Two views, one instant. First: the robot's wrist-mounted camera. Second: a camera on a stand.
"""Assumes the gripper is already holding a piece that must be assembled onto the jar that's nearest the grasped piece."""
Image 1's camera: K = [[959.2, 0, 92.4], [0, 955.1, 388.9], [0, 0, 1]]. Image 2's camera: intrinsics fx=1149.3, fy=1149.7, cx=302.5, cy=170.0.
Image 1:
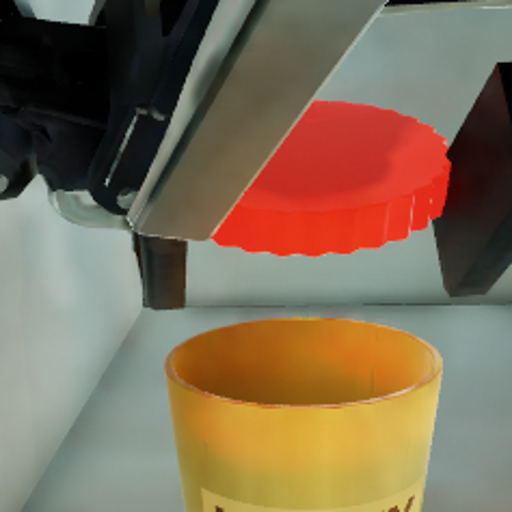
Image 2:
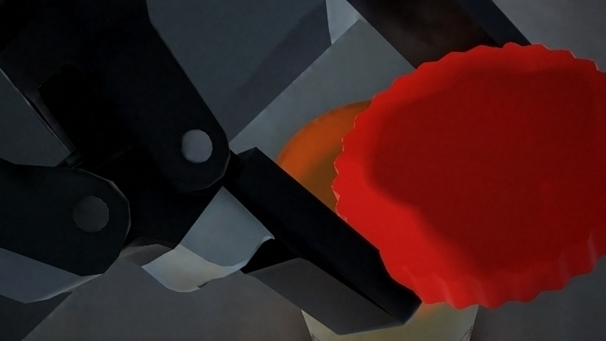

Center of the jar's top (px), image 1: (299, 356)
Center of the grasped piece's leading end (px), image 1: (300, 190)
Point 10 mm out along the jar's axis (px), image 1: (299, 299)
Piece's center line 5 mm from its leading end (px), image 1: (301, 164)
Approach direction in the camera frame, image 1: [0.08, 0.93, 0.36]
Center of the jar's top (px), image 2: (384, 192)
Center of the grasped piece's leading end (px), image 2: (490, 182)
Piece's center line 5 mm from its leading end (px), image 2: (484, 162)
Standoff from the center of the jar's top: 23.7 mm
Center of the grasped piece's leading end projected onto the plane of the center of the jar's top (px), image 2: (484, 254)
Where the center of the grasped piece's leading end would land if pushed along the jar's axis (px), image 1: (300, 316)

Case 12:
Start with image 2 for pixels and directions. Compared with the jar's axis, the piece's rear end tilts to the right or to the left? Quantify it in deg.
Left, 14°

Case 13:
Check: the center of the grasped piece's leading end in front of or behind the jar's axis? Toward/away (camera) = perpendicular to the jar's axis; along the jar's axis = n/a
In front

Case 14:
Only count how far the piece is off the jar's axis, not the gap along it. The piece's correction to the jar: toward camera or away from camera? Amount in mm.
Away from camera, 13.1 mm.

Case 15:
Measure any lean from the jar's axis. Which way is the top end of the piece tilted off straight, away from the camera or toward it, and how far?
Away from the camera, 7 degrees

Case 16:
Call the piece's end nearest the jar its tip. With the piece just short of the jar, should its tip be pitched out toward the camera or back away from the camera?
Back away from the camera

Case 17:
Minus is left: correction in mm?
-18.5 mm

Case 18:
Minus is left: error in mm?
18.5 mm

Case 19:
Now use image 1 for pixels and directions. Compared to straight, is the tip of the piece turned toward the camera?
No
